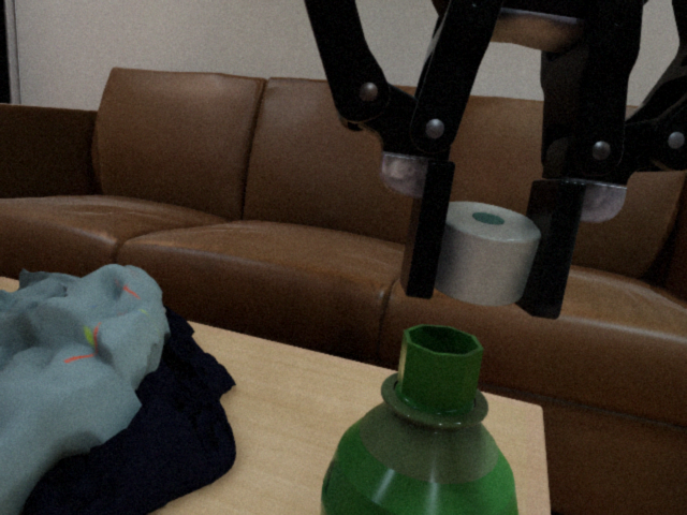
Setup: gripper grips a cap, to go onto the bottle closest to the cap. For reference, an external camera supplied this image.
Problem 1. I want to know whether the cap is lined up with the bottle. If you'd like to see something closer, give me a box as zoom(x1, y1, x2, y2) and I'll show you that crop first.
zoom(330, 130, 580, 380)
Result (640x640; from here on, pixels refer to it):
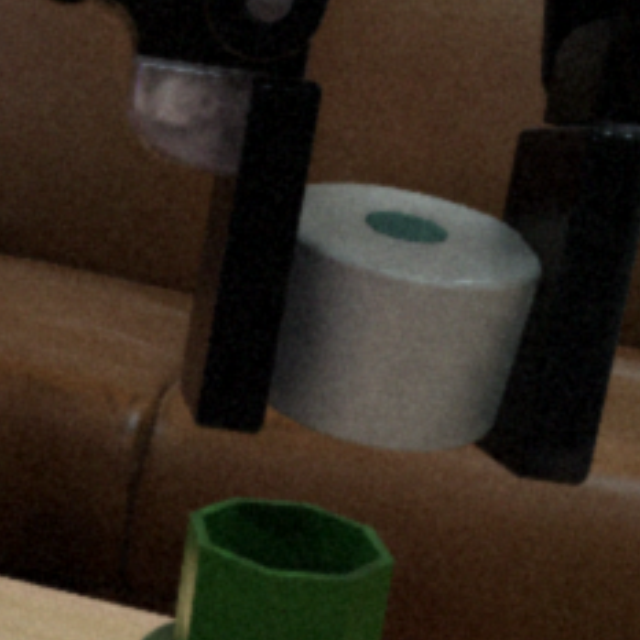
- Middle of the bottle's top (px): (289, 536)
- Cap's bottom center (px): (363, 389)
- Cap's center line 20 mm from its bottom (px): (404, 232)
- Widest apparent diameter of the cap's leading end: 262 px
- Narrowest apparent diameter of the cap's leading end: 107 px
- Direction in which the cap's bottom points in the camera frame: [-0.12, 0.90, 0.43]
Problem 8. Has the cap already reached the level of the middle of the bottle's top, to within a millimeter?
No
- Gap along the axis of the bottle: 1.87 cm
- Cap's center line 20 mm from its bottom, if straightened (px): (390, 222)
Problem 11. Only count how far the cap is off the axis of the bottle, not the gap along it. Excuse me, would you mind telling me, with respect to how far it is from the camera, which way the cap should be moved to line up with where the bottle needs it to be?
Nearer the camera
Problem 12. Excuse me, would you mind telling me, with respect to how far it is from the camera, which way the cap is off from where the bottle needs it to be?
Too far from the camera
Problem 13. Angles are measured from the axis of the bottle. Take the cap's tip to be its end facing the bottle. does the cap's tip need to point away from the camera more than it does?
no
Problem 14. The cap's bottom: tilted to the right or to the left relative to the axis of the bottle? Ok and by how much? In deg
Left, 5 deg
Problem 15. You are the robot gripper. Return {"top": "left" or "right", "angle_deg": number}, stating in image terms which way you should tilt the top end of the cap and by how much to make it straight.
{"top": "left", "angle_deg": 5}
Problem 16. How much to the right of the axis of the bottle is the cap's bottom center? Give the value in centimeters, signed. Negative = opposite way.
0.58
